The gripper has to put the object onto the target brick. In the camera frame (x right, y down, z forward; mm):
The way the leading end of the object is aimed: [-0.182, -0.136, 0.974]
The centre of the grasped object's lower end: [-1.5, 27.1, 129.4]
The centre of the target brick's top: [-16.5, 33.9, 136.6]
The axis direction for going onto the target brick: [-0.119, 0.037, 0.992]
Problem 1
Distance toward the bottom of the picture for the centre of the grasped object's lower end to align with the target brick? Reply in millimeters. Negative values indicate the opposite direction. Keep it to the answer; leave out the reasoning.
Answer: 6.5
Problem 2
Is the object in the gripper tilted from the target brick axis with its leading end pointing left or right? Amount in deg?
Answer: 4 deg left
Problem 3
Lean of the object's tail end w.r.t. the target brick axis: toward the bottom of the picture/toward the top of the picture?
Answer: down
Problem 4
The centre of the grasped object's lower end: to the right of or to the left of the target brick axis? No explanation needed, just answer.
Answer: right
